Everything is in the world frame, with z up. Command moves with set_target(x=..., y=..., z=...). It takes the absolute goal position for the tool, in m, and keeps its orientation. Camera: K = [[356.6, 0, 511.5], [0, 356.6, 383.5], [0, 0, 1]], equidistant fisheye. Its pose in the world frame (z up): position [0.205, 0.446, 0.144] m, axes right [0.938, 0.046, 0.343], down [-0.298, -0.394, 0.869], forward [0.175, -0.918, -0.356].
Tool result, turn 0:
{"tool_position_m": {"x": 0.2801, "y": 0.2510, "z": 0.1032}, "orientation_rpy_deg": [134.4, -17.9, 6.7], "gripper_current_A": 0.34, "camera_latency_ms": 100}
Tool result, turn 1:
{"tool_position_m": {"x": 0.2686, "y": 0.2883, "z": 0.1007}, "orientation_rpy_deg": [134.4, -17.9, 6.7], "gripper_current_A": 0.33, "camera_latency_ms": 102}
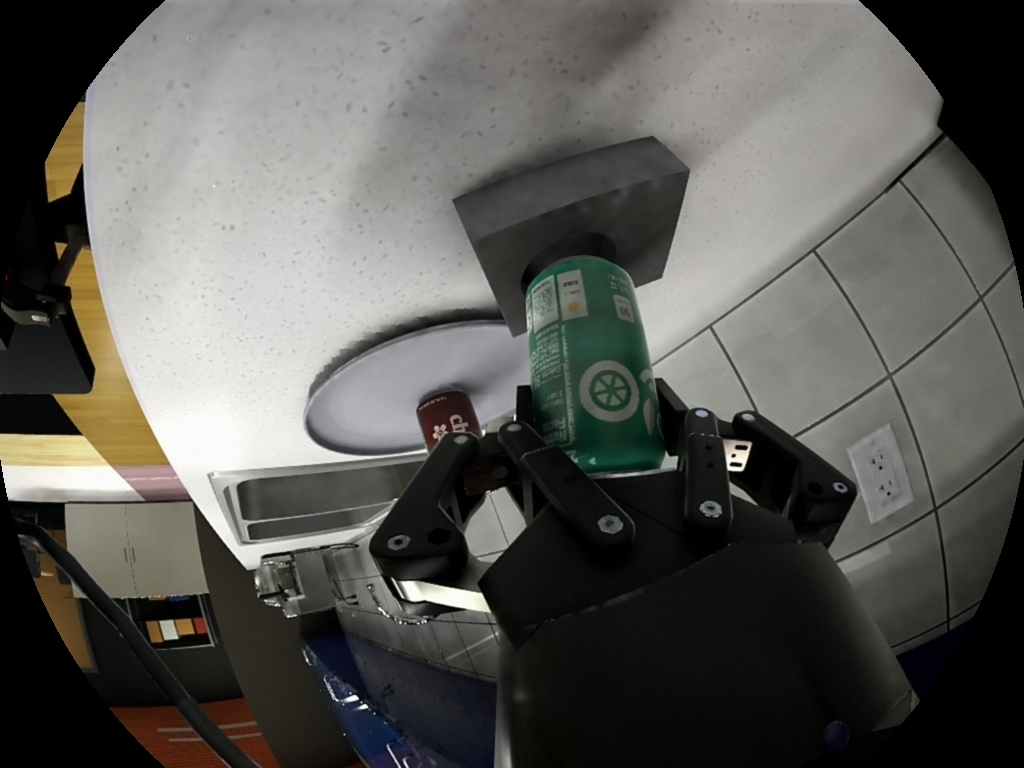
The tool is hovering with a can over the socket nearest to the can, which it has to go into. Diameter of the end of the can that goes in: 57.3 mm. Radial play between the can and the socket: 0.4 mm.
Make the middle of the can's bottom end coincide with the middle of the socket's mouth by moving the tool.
set_target(x=0.2681, y=0.2880, z=0.0912)
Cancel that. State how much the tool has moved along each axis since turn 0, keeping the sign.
{"x": -0.0115, "y": 0.0373, "z": -0.0025}
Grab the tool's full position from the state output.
{"x": 0.2686, "y": 0.2883, "z": 0.1007}
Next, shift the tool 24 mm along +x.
set_target(x=0.2926, y=0.2883, z=0.1007)
